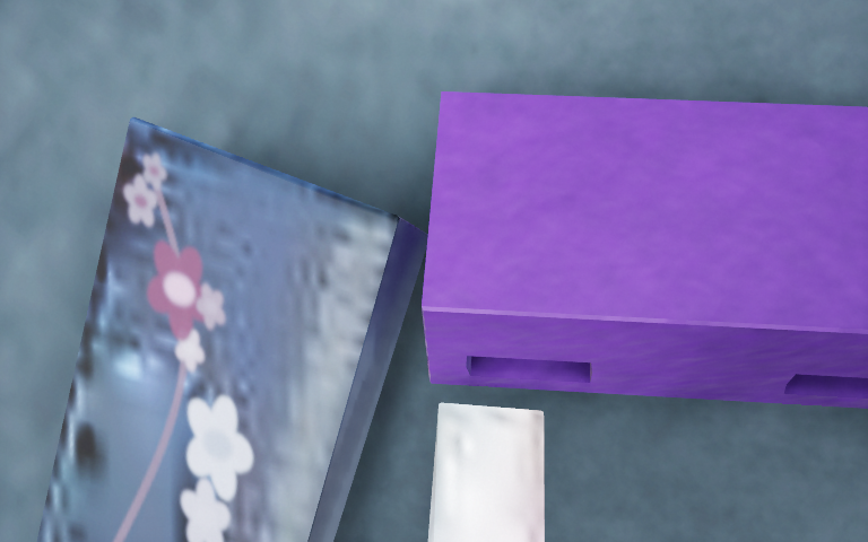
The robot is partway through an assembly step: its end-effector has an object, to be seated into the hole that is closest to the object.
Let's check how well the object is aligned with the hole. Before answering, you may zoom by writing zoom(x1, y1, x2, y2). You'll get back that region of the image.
zoom(300, 202, 640, 542)
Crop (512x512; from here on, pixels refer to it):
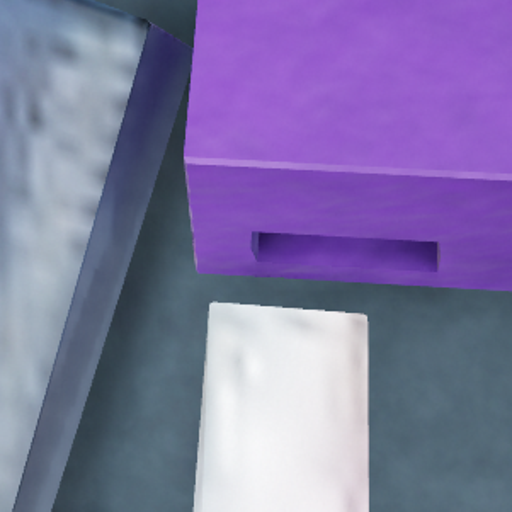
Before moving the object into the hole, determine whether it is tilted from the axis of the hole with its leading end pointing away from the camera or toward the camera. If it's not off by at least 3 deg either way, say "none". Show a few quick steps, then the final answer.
Leading end at (287, 317)
20 mm back along its center line: (281, 476)
If it were straight, that would be at (279, 476)
The difference has a component of 0.4 px toward the camera
At about 2.11 px/mm, that's 0.4 / 2.11 = 0.2 mm
Its rear end leans asin(0.2 / 20) = 1° that way, so its leading end points away from the camera
So: none
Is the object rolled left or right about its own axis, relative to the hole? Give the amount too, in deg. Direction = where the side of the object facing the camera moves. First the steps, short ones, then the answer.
Across its leading end, its midline runs from (208, 309) to (366, 324)
Matched to the hole, that would run from (208, 313) to (367, 321)
So it's rolled about 7° right
So: Right, 7 deg
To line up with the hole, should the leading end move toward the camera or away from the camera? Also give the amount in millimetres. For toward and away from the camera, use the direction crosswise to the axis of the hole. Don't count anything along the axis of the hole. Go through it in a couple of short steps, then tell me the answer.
Leading end at (287, 317), hole at (345, 252)
Gap along the axis ≈ 6.8 mm
Pushed straight in, it lands at (290, 266)
Its miss has a component of 17.0 px away from the camera
Scale that way ≈ 3.05 px/mm
Offset = 17.0 / 3.05 = 5.6 mm
So: Toward, 5.6 mm
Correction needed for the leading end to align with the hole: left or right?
Right
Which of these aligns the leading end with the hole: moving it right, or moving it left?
Right
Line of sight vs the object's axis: 69 deg
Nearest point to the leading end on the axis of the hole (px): (343, 304)
